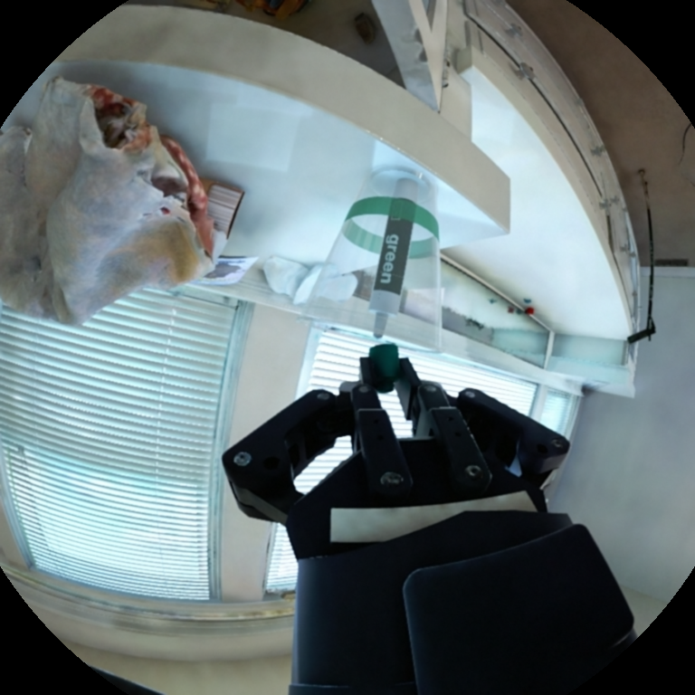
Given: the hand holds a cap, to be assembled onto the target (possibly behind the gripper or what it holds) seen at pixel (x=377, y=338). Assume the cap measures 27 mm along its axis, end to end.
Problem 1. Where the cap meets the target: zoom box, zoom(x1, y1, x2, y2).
zoom(350, 330, 450, 430)
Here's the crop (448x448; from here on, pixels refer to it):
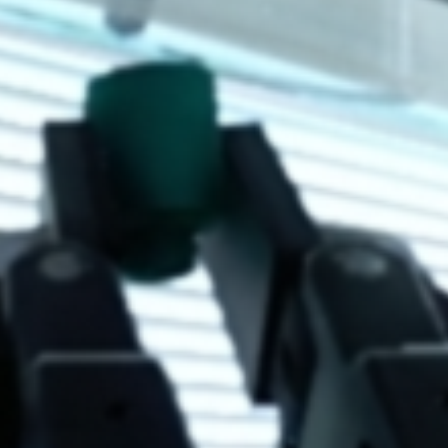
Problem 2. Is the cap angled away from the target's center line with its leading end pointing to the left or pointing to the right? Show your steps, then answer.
Leading end at (149, 79)
20 mm back along its center line: (155, 224)
If it were straight, that would be at (117, 224)
The difference has a component of 35.7 px to the right
At about 7.5 px/mm, that's 35.7 / 7.5 = 4.8 mm
Its rear end leans asin(4.8 / 20) = 14° that way, so its leading end points to the left
So: Left
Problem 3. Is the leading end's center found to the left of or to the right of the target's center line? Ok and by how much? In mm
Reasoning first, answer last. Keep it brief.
Leading end at (149, 79), target at (121, 38)
Gap along the axis ≈ 4.3 mm
Pushed straight on, it lands at (156, 48)
Its miss has a component of 36.1 px to the right
Scale that way ≈ 7.48 px/mm
Offset = 36.1 / 7.48 = 4.8 mm
So: Right, 4.8 mm
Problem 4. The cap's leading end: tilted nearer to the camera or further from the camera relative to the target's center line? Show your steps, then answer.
If it were straight, the cap would be seen about 88° from end-on
It's seen about 70° from end-on
Its rear end leans 88 - 70 = 18° nearer to the camera, so its leading end points further from the camera
So: Further
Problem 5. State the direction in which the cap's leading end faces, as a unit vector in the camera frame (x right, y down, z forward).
[0.00, -0.94, 0.34]
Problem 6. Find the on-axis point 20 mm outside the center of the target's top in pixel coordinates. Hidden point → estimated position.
(88, 187)
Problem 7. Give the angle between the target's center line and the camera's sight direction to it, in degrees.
86 degrees
